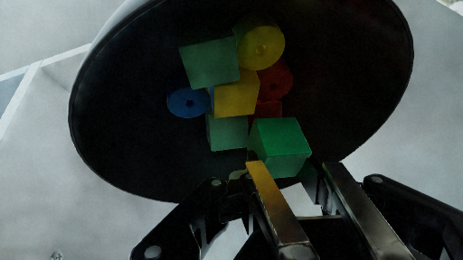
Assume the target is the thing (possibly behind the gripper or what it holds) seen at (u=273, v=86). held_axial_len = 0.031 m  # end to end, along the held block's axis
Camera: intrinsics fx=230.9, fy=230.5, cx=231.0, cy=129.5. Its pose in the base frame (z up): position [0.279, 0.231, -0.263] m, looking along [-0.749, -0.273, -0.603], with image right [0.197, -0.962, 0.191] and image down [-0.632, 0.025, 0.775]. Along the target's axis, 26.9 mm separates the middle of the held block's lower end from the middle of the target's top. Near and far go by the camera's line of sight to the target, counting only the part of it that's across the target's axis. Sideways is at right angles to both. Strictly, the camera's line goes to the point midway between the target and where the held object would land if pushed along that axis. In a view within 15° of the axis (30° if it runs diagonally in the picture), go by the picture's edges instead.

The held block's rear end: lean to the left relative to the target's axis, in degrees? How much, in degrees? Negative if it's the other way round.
0.4
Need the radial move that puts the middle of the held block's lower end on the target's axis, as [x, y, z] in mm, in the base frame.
[20.8, -4.4, 0.0]
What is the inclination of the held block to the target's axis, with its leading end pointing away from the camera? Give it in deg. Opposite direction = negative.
1.0
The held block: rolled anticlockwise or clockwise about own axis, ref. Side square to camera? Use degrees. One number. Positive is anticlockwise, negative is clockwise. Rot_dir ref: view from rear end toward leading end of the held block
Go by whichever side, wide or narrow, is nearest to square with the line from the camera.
-27.3
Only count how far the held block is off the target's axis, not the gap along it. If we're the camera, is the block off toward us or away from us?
away from us
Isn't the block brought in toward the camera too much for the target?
No
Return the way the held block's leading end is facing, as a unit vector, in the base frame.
[-0.01, -0.02, -1.00]
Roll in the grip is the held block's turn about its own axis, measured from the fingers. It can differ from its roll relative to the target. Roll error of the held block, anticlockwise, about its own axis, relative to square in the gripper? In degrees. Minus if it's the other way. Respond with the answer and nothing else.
-8.9
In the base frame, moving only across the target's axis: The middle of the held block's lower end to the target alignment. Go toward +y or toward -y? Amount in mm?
-y, 4.4 mm
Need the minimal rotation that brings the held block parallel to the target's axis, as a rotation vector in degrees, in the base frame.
[1, -1, 0]
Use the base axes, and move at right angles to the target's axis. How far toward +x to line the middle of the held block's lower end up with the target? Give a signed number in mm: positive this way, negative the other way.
20.8
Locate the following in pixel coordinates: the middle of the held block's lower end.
[269, 131]
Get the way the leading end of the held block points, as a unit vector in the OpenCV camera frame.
[-0.18, -0.77, 0.61]
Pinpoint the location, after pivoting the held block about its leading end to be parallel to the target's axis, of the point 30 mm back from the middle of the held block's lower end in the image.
[282, 165]
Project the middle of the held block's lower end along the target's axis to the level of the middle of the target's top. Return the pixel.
[260, 106]
